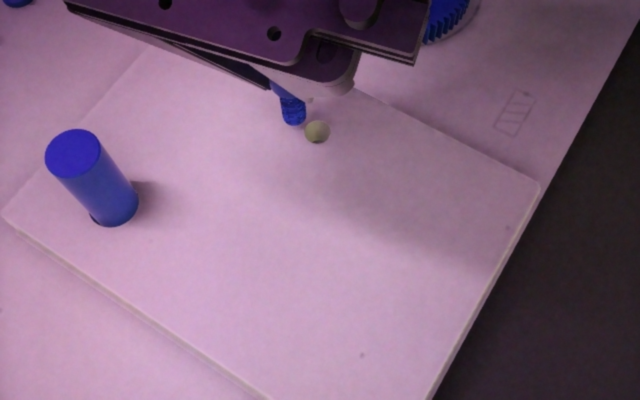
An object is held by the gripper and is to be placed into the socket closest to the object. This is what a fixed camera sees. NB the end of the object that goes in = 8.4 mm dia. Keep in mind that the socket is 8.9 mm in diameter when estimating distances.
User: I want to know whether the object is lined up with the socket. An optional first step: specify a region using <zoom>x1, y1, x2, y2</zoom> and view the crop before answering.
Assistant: <zoom>240, 70, 350, 180</zoom>
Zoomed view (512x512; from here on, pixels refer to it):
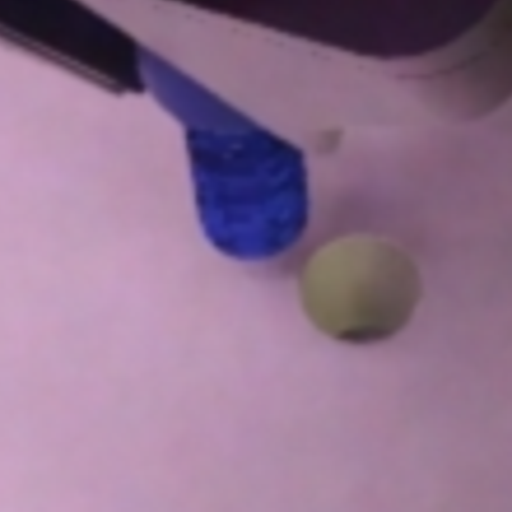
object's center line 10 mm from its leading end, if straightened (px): (244, 138)
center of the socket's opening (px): (360, 288)
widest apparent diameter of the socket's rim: 120 px
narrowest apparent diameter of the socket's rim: 104 px
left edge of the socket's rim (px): (300, 293)
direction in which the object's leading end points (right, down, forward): [0.03, 0.40, 0.91]
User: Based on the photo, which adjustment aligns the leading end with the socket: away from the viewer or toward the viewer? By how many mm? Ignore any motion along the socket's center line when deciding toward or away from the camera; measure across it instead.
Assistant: toward, 5 mm
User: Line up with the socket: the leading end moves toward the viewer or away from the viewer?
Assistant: toward
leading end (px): (254, 212)
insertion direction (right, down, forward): [0.03, 0.40, 0.91]
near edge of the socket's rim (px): (366, 340)
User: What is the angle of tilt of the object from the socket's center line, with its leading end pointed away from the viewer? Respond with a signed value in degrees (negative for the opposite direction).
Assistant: 0
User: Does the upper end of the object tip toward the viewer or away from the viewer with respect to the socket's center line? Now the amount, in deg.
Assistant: 0°
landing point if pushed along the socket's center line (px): (257, 237)
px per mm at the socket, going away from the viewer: 11.6
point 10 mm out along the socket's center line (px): (355, 218)
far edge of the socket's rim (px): (355, 236)
